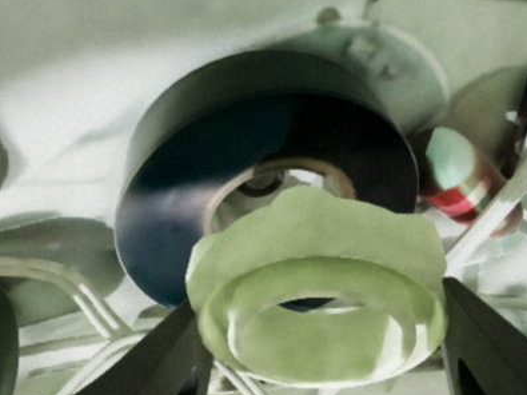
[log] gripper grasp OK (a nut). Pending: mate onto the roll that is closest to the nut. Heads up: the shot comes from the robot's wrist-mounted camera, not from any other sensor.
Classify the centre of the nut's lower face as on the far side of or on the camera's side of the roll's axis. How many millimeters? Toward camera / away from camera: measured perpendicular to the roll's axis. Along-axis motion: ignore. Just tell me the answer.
camera's side, 3 mm
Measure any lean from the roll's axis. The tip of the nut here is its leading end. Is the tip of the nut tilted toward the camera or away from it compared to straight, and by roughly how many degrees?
Toward the camera, 3°
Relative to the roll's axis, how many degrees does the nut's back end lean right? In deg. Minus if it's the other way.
-15
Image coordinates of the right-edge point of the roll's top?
(420, 178)
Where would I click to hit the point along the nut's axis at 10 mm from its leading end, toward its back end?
(322, 321)
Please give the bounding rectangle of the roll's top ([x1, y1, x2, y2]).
[113, 91, 420, 325]
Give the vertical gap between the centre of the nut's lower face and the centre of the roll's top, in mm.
20 mm
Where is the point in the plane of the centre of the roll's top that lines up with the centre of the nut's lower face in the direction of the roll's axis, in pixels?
(301, 206)
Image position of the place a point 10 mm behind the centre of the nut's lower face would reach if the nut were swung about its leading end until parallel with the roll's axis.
(334, 317)
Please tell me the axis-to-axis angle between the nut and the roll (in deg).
15°
